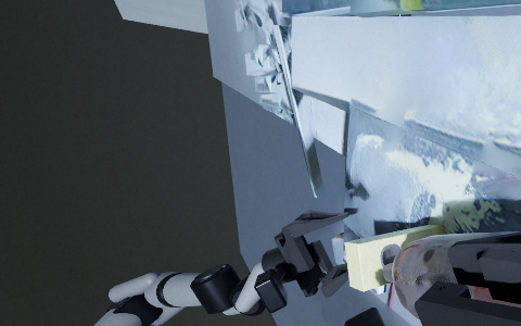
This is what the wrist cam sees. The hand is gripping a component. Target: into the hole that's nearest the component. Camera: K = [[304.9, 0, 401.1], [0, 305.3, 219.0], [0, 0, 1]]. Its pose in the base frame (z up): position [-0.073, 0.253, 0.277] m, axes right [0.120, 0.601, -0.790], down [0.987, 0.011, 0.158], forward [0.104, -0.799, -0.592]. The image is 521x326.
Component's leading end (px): (389, 272)
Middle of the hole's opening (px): (391, 257)
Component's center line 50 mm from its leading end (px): (429, 274)
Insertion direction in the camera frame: [-0.60, -0.01, 0.80]
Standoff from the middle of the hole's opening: 11.0 mm
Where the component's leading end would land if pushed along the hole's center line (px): (383, 270)

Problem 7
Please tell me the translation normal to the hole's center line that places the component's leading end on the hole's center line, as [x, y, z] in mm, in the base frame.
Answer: [-10.5, 0.0, -11.4]

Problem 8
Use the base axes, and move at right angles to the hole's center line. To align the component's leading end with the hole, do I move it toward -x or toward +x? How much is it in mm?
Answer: -x, 10.5 mm

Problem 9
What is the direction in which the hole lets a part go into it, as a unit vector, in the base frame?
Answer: [0.00, -1.00, 0.00]

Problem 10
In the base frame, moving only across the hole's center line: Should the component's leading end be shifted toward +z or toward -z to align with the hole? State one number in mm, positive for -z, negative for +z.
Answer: 11.4

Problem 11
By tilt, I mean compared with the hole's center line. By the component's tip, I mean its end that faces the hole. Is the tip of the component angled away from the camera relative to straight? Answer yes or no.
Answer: no

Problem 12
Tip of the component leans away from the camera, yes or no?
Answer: No

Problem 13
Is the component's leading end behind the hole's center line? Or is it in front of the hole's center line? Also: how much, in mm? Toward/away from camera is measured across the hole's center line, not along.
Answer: In front, 6.0 mm

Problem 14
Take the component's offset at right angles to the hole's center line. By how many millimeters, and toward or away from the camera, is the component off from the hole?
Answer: 6.0 mm toward the camera.
